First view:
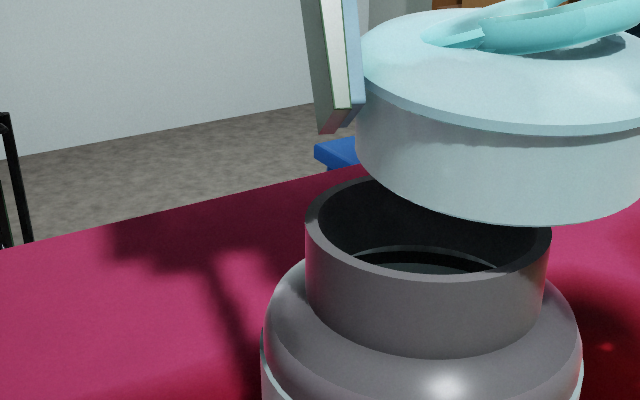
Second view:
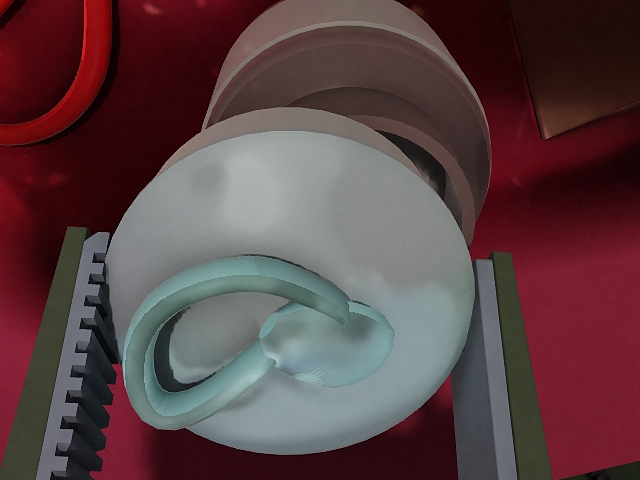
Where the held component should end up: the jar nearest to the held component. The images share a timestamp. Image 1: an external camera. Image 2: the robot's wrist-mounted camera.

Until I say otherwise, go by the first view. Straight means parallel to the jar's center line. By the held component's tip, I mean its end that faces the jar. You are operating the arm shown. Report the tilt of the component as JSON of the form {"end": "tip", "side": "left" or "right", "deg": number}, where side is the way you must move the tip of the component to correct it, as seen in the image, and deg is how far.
{"end": "tip", "side": "right", "deg": 2}
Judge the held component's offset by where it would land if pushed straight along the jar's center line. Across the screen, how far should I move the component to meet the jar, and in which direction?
14.5 mm to the left
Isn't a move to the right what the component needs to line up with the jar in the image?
No
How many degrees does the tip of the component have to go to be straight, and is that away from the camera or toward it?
5°, toward the camera
